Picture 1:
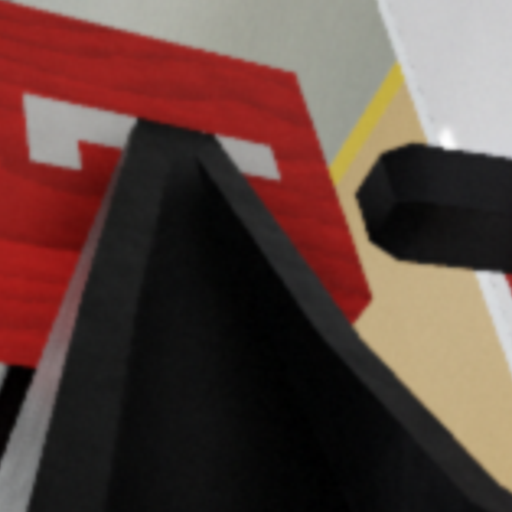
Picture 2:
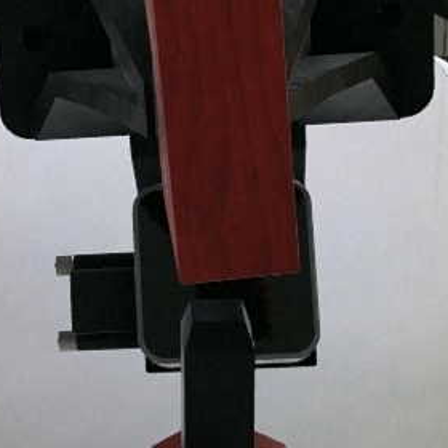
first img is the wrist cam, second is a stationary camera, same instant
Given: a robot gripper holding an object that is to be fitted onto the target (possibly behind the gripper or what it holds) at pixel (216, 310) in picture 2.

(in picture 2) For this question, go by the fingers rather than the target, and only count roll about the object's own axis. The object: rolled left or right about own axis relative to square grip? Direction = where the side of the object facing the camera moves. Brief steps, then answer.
Across its leading end, its midline runs from (171, 238) to (282, 226)
Square in the fingers, that would run from (171, 236) to (282, 228)
So it's rolled about 5° right
Answer: right
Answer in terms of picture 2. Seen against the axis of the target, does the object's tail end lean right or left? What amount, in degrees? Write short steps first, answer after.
Leading end at (226, 232)
30 mm back along its center line: (212, 63)
If it were straight, that would be at (227, 63)
The difference has a component of 15.3 px left
At about 6.11 px/mm, that's 15.3 / 6.11 = 2.5 mm
Its tail end leans asin(2.5 / 30) = 5° that way, so its leading end points right
Answer: 5 degrees left
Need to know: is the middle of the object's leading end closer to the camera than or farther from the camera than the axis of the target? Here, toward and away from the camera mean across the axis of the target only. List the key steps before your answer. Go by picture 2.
Picture 2: leading end at (226, 232), target at (216, 310)
Picture 1: leading end at (297, 224), target at (374, 195)
Let g be the gap along the axis, d the offset away from picture 2's camera, and s the offset to the right in picture 2
s ≈ 1.7 mm
In picture 2 it looks 13.2 mm out along the axis: 0.9 g + 0.43 d = 13.2
In picture 1 it looks 5.1 mm across the axis (down is positive): 0.75 d + 0.66 s = 5.1
Solving: g = 12.1 mm, d = 5.3 mm
Answer: farther
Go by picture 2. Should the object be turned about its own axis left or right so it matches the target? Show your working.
Across its leading end, its midline runs from (171, 238) to (282, 226)
Matched to the target, that would run from (171, 235) to (283, 229)
So it's rolled about 7° right
Answer: left
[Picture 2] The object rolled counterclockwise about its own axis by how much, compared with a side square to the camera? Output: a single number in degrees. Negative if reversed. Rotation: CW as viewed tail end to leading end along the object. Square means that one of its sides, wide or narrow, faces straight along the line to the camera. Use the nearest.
4
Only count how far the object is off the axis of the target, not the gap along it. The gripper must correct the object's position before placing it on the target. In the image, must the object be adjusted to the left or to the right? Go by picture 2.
To the left
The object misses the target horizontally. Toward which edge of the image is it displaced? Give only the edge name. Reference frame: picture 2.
right
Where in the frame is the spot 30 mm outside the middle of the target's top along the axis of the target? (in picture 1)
(171, 166)
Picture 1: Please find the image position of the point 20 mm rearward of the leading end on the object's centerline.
(160, 199)
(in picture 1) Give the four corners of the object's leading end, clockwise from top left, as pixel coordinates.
(296, 71), (375, 299), (299, 397), (236, 165)
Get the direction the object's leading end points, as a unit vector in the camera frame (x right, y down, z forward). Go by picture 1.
[0.84, 0.25, 0.48]
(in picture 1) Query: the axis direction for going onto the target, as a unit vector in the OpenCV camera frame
[0.88, 0.20, 0.43]
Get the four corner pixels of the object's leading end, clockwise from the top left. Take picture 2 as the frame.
(163, 197), (266, 186), (300, 272), (180, 285)
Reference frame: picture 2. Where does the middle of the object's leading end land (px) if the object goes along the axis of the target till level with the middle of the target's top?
(226, 296)
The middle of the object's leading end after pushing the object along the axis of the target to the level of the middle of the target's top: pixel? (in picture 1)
(377, 234)
